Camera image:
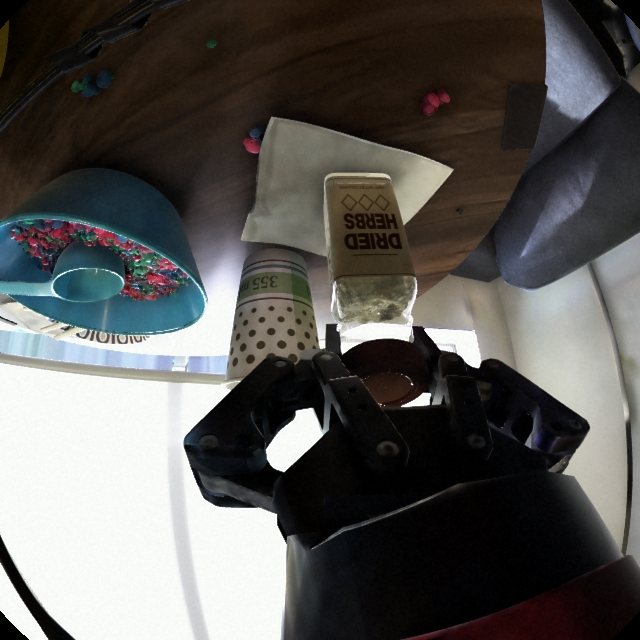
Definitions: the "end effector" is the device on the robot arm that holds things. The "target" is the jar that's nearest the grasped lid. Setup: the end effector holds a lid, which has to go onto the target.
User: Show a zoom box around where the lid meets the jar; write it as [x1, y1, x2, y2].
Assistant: [310, 300, 460, 450]
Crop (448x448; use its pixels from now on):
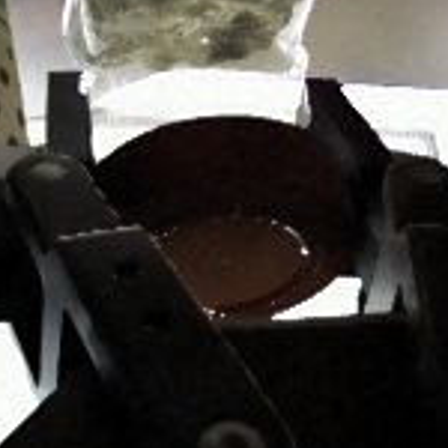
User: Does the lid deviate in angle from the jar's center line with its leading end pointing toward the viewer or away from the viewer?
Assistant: away
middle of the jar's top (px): (201,134)
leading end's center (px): (212,202)
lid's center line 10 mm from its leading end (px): (218,252)
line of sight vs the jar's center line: 75 degrees
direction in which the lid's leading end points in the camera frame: [0.03, -0.70, 0.71]
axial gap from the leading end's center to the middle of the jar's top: 12.0 mm
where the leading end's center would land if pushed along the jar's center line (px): (204,133)
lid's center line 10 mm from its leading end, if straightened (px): (218,261)
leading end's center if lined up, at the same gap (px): (208,203)
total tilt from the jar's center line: 25 degrees
